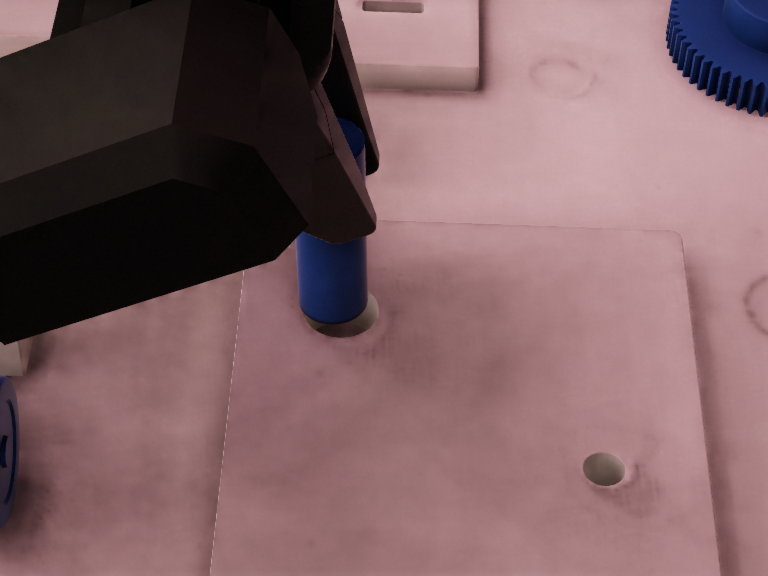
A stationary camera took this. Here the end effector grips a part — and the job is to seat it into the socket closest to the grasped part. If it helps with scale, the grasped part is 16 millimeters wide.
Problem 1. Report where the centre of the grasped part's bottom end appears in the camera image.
[333, 300]
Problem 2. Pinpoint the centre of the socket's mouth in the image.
[341, 309]
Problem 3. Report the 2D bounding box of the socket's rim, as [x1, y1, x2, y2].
[304, 283, 378, 337]
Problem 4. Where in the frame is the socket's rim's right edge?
[378, 309]
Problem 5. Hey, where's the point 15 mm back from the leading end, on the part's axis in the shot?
[331, 255]
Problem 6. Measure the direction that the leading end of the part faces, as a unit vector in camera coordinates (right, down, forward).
[0.01, 0.68, 0.73]
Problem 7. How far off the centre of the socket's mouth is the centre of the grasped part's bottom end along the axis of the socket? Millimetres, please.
3.3 mm
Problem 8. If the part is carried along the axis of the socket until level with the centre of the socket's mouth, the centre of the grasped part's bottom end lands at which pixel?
[333, 310]
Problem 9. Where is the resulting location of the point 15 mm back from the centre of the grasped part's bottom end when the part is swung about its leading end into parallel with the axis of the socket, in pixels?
[333, 254]
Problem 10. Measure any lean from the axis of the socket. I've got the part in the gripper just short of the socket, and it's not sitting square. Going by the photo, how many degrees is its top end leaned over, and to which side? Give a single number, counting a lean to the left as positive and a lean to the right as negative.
2°
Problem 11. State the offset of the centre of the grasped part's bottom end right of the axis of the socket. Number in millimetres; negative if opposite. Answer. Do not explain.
-1.8
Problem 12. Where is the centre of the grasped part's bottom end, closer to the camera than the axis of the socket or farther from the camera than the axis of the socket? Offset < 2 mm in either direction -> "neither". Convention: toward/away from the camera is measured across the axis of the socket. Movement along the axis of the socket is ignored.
neither
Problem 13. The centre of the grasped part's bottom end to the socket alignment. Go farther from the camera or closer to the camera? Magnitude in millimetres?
farther, 0.1 mm
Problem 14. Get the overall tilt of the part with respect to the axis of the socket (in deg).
2°
